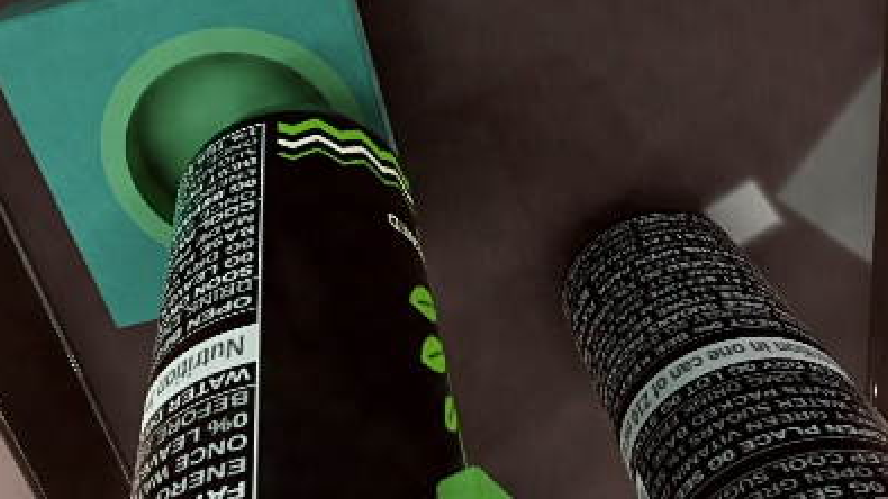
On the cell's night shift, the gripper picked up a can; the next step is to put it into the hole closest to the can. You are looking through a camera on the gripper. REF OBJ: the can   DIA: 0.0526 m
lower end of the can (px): [294, 173]
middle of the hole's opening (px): [235, 155]
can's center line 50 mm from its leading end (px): [299, 353]
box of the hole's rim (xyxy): [125, 52, 345, 248]
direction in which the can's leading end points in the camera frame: [-0.08, -0.59, 0.81]
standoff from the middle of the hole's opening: 8 mm
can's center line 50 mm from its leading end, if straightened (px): [277, 309]
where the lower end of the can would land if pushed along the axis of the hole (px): [296, 157]
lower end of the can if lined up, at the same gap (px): [231, 171]
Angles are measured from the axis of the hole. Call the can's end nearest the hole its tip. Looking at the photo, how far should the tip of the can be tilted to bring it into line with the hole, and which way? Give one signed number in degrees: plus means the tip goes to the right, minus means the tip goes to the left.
6.8°
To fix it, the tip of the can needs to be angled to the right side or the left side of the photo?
It needs to be angled to the right side.
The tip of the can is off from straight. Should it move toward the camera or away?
away
